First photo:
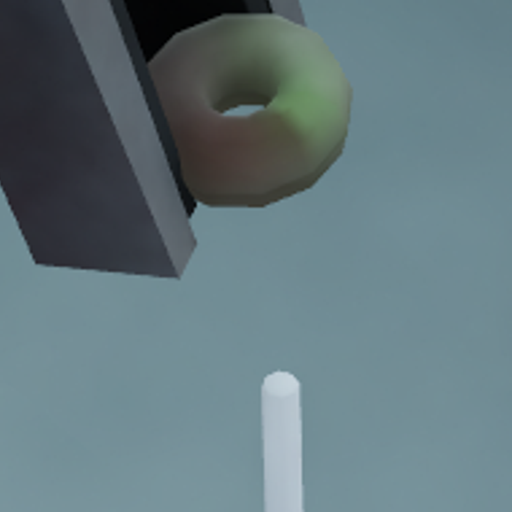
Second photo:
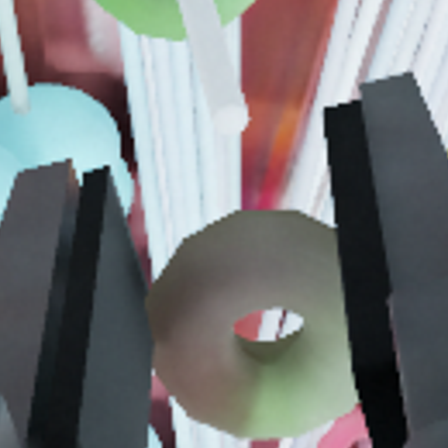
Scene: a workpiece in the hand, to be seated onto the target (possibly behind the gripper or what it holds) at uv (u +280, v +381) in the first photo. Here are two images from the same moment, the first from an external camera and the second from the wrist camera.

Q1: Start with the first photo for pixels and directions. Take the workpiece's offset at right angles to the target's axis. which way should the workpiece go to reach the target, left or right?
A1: right
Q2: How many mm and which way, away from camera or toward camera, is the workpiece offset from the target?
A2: 0.9 mm toward the camera.
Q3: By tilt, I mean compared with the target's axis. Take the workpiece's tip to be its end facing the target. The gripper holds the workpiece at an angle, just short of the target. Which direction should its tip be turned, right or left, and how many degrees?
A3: Left, 5.0 degrees
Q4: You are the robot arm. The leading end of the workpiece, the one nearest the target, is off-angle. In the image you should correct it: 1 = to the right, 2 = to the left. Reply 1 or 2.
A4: 2
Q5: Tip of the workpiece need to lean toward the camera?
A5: Yes
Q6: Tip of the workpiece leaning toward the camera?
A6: No
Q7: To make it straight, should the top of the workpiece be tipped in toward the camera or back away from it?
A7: It should be tipped 4.2 degrees back away from the camera.
